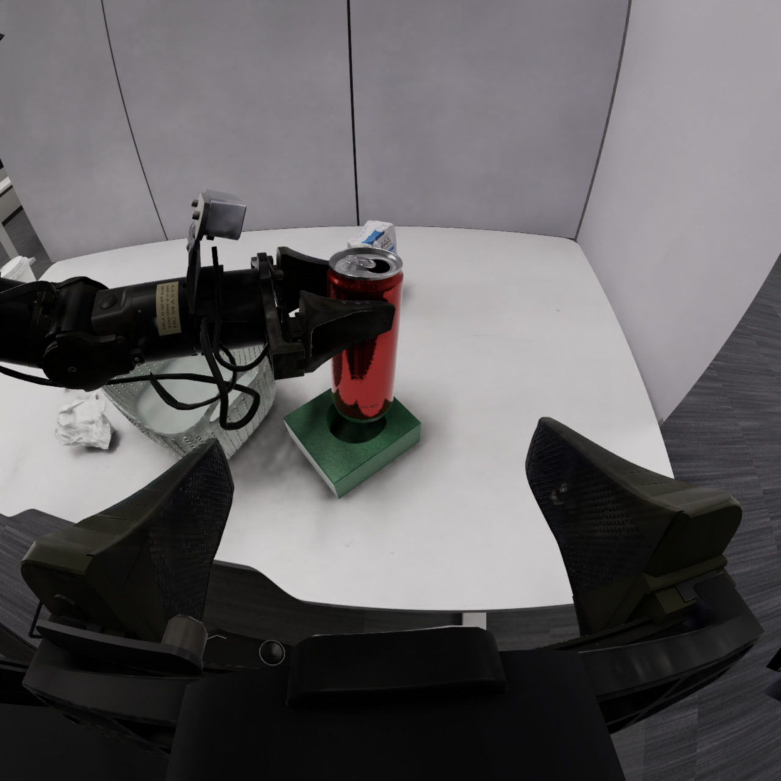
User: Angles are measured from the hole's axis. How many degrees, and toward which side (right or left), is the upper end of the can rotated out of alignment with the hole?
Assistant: 6.0° to the right
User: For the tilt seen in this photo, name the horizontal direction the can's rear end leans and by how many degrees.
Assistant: Right, 6.0°
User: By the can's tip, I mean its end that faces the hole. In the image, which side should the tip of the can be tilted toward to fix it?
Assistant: Right
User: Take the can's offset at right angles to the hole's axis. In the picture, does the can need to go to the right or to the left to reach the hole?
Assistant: It needs to go to the left.
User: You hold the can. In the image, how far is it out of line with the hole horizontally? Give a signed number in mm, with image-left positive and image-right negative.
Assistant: -7.5 mm
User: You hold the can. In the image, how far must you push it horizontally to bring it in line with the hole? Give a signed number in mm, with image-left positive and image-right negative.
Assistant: +7.5 mm
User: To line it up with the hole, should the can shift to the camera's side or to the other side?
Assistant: the camera's side
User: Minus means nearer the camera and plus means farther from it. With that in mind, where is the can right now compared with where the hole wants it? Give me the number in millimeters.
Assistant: +10.6 mm
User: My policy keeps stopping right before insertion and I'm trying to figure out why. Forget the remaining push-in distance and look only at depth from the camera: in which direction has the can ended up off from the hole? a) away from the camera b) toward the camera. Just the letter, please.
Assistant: a
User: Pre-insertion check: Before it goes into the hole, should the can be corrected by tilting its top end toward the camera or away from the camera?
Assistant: Its top end should be tilted 8.4° toward the camera.
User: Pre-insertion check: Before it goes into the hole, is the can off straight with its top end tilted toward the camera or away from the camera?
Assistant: Its top end is tilted 8.4° away from the camera.
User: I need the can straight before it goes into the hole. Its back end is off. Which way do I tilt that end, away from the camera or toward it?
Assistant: Toward the camera.
